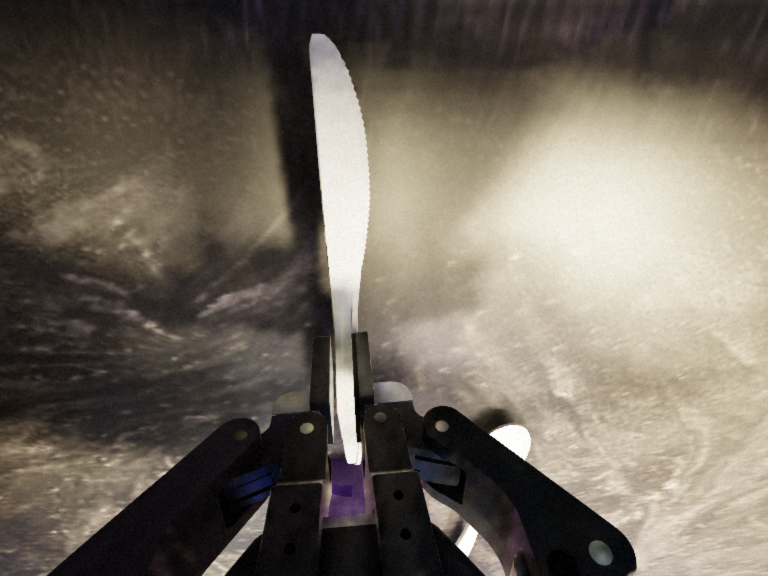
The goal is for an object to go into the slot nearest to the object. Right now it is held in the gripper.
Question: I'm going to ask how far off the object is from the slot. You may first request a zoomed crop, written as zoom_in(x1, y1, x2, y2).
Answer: zoom_in(290, 400, 420, 530)
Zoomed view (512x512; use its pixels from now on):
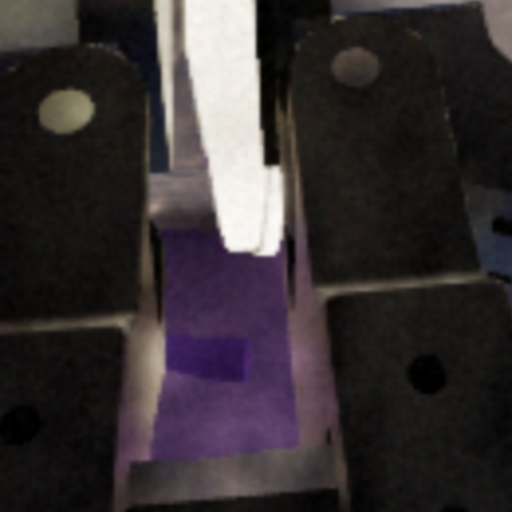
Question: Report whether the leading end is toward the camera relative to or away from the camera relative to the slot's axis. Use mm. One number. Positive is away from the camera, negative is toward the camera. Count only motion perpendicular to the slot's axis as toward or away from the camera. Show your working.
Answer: Leading end at x=251, y=245, slot at x=200, y=358
Gap along the axis ≈ 23.6 mm
Pushed straight in, it lands at x=231, y=369
Its miss has a component of 6.2 px toward the camera
Scale that way ≈ 6.96 px/mm
Offset = 6.2 / 6.96 = 0.9 mm
Final answer: -0.9
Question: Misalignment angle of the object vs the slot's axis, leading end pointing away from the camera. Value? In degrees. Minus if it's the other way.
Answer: 2
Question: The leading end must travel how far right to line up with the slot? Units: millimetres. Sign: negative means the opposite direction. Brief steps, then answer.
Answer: Leading end at x=251, y=245, slot at x=200, y=358
Gap along the axis ≈ 23.6 mm
Pushed straight in, it lands at x=231, y=369
Its miss has a component of 32.5 px right
Scale that way ≈ 7.65 px/mm
Offset = 32.5 / 7.65 = 4.2 mm
Final answer: -4.2
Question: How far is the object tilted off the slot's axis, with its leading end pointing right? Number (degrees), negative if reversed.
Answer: 8
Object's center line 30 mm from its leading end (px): x=243, y=70
